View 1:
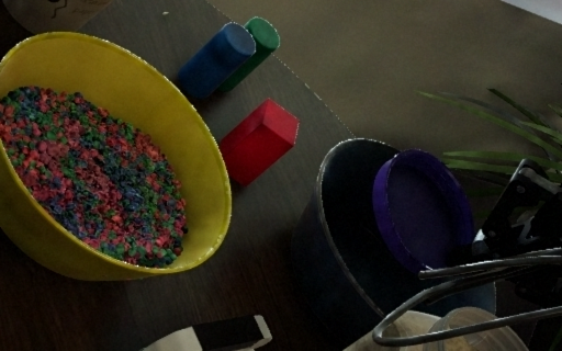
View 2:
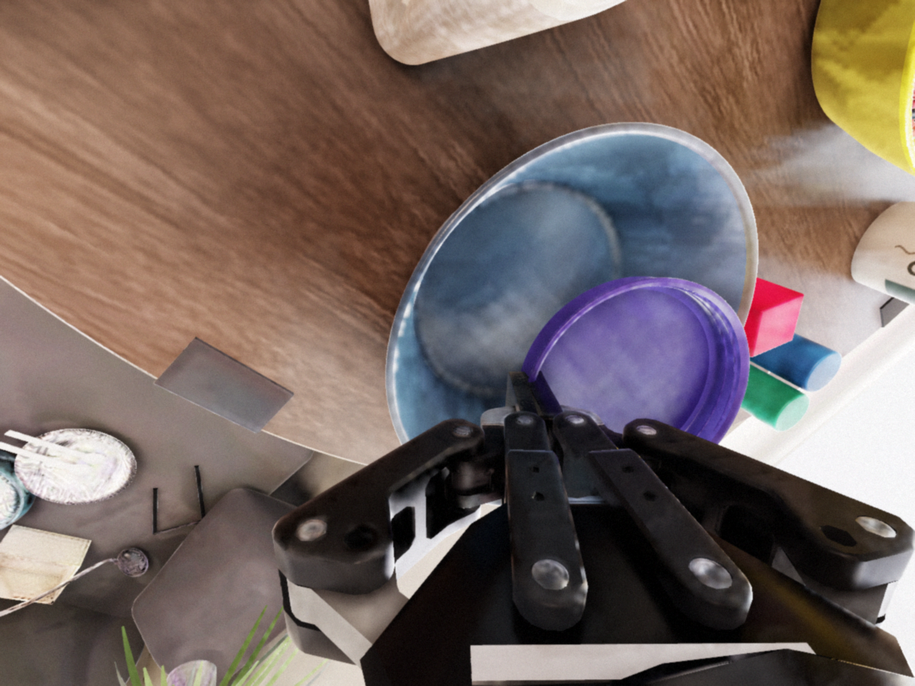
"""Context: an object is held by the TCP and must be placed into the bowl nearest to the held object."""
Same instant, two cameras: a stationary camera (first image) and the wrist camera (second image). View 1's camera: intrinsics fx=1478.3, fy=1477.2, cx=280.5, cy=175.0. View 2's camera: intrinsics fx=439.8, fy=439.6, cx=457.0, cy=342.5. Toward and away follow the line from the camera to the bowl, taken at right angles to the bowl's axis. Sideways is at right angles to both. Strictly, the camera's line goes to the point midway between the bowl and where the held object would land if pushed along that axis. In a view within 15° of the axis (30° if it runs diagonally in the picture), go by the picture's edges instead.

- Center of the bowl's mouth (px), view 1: (409, 241)
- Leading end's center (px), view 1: (415, 218)
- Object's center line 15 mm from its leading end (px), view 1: (430, 211)
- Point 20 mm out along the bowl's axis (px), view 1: (428, 227)
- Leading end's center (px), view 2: (619, 383)
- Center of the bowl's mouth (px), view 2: (588, 353)
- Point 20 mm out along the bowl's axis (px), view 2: (618, 377)
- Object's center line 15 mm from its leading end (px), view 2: (640, 399)
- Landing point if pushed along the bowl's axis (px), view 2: (601, 368)
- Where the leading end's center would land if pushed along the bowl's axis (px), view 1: (404, 226)
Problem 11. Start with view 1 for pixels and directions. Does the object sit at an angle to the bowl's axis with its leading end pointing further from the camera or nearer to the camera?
Further
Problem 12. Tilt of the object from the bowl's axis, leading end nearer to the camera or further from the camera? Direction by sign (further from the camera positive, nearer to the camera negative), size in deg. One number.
5
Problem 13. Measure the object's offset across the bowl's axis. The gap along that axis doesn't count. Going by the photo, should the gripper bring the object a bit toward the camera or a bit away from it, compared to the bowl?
A bit toward the camera, 6 mm.
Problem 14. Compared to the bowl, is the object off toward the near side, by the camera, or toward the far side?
Toward the far side, 6 mm.
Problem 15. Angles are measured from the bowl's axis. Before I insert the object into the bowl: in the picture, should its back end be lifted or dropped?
Lifted
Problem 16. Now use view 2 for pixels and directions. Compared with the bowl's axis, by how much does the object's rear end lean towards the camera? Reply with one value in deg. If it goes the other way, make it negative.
12
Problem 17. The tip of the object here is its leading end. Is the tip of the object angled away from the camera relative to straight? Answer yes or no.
yes
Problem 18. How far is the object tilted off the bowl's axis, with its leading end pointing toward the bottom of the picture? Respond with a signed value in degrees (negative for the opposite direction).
0
